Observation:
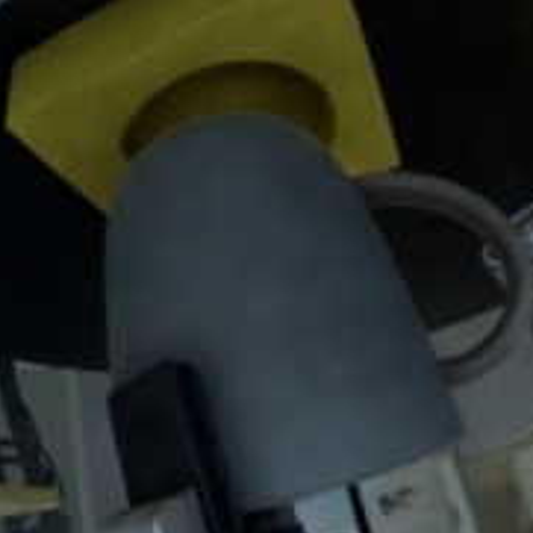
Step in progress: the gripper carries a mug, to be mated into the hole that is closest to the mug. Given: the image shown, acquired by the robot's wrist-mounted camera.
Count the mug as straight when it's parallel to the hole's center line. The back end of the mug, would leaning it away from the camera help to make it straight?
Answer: No
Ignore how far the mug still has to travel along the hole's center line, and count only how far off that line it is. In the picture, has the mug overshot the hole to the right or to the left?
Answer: It has overshot to the left.
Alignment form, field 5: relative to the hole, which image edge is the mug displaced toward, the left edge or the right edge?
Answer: Left edge
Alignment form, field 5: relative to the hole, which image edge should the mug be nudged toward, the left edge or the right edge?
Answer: Right edge
